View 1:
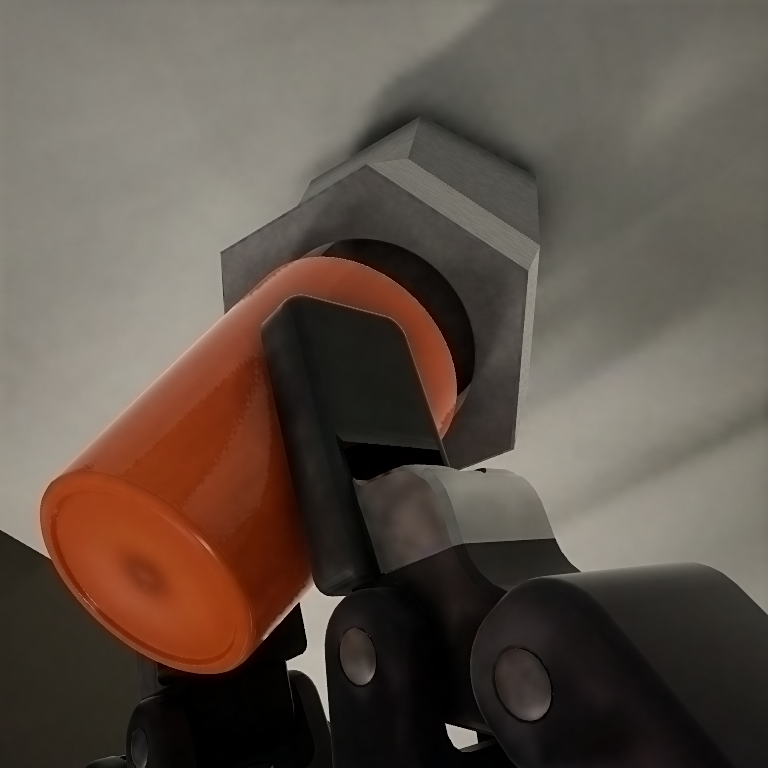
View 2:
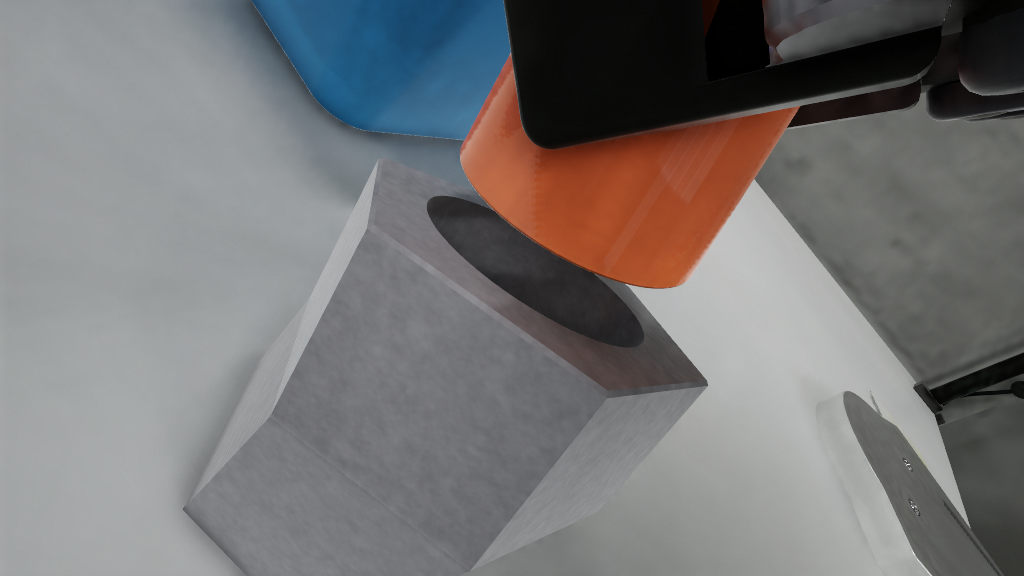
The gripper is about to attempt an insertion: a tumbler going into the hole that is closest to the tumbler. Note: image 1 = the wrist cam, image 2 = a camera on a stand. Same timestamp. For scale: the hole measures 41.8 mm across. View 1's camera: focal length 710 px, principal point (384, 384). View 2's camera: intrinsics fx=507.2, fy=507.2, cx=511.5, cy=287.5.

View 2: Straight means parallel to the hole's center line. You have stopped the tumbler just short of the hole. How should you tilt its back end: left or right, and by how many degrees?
Right, 3°

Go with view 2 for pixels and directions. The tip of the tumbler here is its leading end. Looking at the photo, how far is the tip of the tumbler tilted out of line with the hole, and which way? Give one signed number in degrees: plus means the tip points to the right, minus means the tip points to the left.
3°

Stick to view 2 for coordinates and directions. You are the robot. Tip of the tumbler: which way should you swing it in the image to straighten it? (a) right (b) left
b

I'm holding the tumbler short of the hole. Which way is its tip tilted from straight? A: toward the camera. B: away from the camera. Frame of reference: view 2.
B
